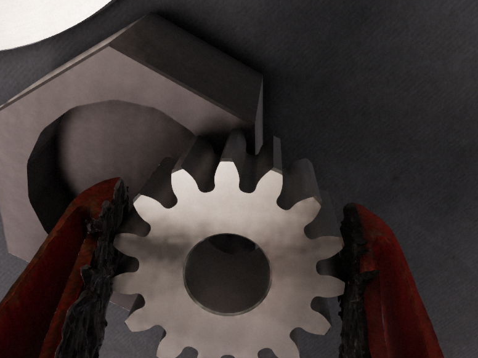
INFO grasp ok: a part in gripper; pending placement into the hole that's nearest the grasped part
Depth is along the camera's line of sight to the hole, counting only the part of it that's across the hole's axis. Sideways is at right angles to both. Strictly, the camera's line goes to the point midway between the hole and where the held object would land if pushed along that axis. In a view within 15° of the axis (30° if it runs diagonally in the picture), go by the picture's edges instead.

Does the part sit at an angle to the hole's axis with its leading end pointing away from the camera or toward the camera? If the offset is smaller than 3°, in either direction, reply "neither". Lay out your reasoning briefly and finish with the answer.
Leading end at x=236, y=221
20 mm back along its center line: x=229, y=261
If it were straight, that would be at x=227, y=277
The difference has a component of 14.8 px toward the camera
At about 4.52 px/mm, that's 14.8 / 4.52 = 3.3 mm
Its tail end leans asin(3.3 / 20) = 9° that way, so its leading end points away from the camera
Final answer: Away
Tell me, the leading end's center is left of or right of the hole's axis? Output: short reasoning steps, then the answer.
Leading end at x=236, y=221, hole at x=123, y=192
Gap along the axis ≈ 4.0 mm
Pushed straight in, it lands at x=238, y=212
Its miss has a component of 114.5 px right
Scale that way ≈ 4.42 px/mm
Offset = 114.5 / 4.42 = 25.9 mm
Final answer: Right
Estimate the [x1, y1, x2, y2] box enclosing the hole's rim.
[27, 100, 221, 273]
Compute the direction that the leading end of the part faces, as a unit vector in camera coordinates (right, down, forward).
[0.02, -0.20, 0.98]
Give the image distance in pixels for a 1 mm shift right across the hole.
4.5
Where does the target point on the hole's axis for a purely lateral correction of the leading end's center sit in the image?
x=118, y=201
